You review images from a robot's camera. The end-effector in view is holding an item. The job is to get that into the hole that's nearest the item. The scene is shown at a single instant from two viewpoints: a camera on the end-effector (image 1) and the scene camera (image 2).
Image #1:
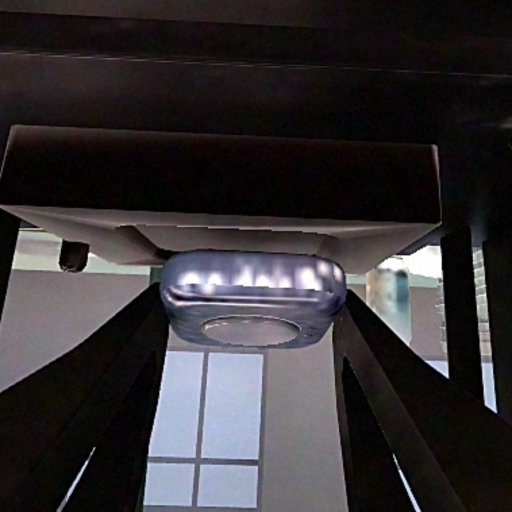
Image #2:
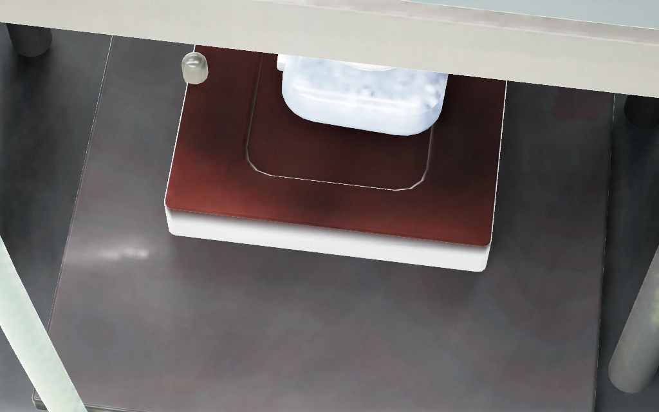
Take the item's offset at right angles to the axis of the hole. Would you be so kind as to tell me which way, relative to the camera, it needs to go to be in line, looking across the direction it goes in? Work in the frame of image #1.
Away from the camera

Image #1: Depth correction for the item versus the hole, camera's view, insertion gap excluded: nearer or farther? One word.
farther

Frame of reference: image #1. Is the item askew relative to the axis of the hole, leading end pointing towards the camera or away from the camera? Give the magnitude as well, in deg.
Away, 13.6°

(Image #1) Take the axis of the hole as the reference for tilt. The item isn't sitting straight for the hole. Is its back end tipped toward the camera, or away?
Toward
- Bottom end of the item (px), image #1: [252, 285]
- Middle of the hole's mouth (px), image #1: [232, 250]
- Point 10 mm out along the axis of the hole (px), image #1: [229, 291]
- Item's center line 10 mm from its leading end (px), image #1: [250, 328]
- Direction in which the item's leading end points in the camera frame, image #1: [0.02, -0.85, 0.52]
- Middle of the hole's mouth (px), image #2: [345, 92]
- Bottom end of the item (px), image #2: [369, 67]
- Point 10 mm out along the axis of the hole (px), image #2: [346, 71]
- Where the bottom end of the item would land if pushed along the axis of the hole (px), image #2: [368, 85]
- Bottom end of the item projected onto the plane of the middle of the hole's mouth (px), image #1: [254, 249]

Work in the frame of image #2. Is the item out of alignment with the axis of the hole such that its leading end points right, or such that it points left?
Left

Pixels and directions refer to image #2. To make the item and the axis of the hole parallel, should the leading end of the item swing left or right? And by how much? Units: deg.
Right, 1.7°
